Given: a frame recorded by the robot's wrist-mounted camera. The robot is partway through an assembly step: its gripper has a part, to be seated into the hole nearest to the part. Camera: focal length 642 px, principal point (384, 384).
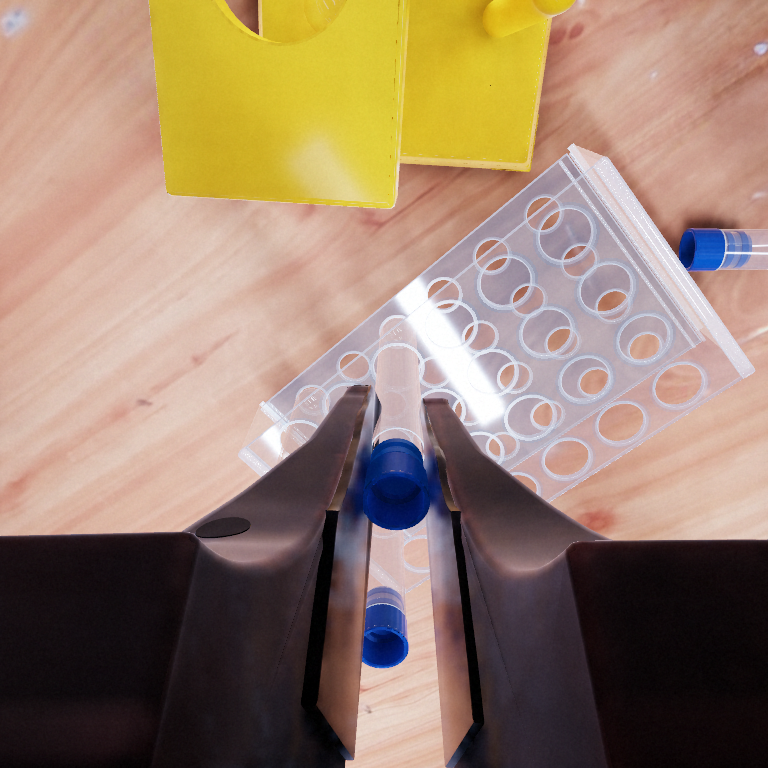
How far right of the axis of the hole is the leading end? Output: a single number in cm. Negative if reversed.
0.0
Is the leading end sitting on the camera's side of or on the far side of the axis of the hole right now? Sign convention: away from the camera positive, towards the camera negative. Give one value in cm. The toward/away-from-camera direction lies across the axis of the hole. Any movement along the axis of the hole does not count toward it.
-0.1
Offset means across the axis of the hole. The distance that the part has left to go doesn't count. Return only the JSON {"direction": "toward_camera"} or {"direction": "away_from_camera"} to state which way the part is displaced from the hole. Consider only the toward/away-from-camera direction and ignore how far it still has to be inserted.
{"direction": "toward_camera"}
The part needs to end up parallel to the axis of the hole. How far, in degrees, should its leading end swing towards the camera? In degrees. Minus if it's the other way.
+3
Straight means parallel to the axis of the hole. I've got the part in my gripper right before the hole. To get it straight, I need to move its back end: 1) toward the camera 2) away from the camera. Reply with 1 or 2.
2
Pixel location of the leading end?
(396, 457)
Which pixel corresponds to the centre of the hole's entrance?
(397, 451)
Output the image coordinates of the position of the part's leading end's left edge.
(370, 457)
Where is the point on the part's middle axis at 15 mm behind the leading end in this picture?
(395, 497)
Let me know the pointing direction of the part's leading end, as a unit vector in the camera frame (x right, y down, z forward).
[0.03, -0.39, 0.92]
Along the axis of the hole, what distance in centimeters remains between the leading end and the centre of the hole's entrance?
0.3 cm
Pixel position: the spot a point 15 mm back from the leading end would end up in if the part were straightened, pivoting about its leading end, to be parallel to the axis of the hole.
(395, 500)
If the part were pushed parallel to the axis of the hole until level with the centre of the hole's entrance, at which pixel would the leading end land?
(396, 449)
